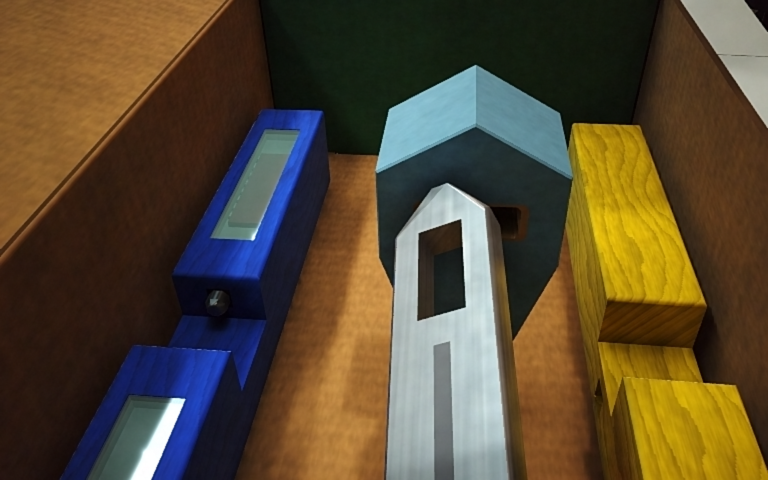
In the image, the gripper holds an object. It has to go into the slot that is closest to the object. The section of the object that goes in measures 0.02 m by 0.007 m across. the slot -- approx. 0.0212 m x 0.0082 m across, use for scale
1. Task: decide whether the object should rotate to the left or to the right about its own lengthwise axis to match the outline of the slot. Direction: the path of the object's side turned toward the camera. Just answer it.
right
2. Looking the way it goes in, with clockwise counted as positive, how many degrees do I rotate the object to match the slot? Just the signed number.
+25.5
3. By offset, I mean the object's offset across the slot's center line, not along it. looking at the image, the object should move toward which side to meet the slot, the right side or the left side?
the right side
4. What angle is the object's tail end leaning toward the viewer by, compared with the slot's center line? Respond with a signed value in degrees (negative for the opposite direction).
-7.7
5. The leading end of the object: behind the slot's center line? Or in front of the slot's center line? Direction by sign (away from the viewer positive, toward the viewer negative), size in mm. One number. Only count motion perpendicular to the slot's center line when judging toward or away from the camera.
-7.6
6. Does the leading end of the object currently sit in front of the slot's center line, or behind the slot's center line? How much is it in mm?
in front, 7.6 mm
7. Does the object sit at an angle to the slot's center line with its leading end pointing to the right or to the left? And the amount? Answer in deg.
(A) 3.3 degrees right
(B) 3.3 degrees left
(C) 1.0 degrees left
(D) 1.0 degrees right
B
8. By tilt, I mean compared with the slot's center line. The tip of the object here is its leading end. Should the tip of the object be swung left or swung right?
It should be swung right.
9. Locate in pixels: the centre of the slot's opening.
[470, 221]
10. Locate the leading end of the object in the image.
[445, 195]
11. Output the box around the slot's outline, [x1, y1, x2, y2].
[420, 203, 521, 238]
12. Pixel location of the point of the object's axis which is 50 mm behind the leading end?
[452, 407]
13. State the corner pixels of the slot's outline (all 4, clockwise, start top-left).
[420, 203], [521, 207], [518, 238], [420, 234]
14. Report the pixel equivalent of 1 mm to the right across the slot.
4.7
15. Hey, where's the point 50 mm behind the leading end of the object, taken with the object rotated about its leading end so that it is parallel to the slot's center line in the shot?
[433, 380]
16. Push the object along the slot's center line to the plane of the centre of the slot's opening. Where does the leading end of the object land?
[446, 190]
